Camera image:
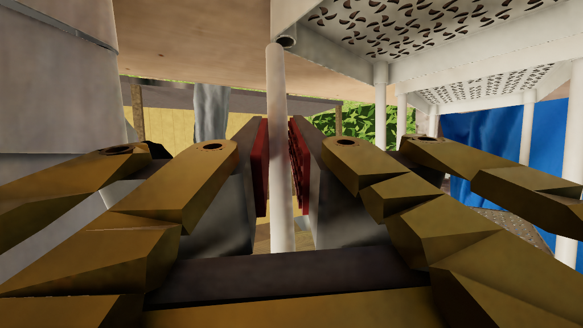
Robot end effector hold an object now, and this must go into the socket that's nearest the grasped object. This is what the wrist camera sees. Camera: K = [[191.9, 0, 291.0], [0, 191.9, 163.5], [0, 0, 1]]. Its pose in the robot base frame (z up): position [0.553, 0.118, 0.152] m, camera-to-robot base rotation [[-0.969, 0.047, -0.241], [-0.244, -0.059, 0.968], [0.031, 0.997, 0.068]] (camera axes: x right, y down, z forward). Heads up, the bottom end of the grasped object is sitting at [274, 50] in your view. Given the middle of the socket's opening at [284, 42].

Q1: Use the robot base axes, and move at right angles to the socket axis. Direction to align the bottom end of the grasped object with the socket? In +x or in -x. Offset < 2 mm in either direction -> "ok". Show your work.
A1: Move right ≈ 7.3 mm, along [-0.98, -0.20, 0.00]
Move away from the camera ≈ 4.8 mm, along [-0.20, 0.98, 0.00]
x: 7.3 × -0.98 + 4.8 × -0.2 = -8.1 mm
Answer: -x
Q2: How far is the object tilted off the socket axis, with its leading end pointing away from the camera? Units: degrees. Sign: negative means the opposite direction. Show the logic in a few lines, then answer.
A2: If it were straight, the object would be seen about 63° from end-on
It's seen about 43° from end-on
Its back end leans 63 - 43 = 20° towards the camera, so its leading end points away from the camera
Answer: 20
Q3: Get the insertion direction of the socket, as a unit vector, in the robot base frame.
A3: [0.00, 0.00, -1.00]
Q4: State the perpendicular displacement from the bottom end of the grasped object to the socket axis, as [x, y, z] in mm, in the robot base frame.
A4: [-8.2, 3.2, 0.0]
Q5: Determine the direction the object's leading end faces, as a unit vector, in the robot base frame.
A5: [-0.06, 0.35, -0.94]
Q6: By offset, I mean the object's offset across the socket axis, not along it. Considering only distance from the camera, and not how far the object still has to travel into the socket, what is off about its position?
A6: It is too close to the camera
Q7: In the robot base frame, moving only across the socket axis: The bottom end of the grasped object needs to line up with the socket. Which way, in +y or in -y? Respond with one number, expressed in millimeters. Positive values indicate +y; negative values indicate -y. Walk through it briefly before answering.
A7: Move right ≈ 7.3 mm, along [-0.98, -0.20, 0.00]
Move away from the camera ≈ 4.8 mm, along [-0.20, 0.98, 0.00]
y: 7.3 × -0.2 + 4.8 × 0.98 = 3.2 mm
Answer: 3.2
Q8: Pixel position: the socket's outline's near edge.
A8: [285, 37]
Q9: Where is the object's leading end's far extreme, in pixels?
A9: [275, 57]
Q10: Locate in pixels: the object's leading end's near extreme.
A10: [274, 42]
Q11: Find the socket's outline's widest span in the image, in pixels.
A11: 18
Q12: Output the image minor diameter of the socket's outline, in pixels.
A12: 10
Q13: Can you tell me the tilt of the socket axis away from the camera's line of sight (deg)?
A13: 62
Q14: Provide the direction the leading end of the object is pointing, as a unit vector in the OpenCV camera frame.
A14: [-0.06, -0.96, 0.29]
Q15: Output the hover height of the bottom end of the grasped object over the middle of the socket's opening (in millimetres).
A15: 7.6
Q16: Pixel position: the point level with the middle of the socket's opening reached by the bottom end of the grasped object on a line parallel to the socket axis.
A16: [274, 38]
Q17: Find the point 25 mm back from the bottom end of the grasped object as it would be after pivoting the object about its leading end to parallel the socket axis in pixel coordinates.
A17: [275, 87]
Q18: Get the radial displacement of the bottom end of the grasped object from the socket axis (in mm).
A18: 8.8
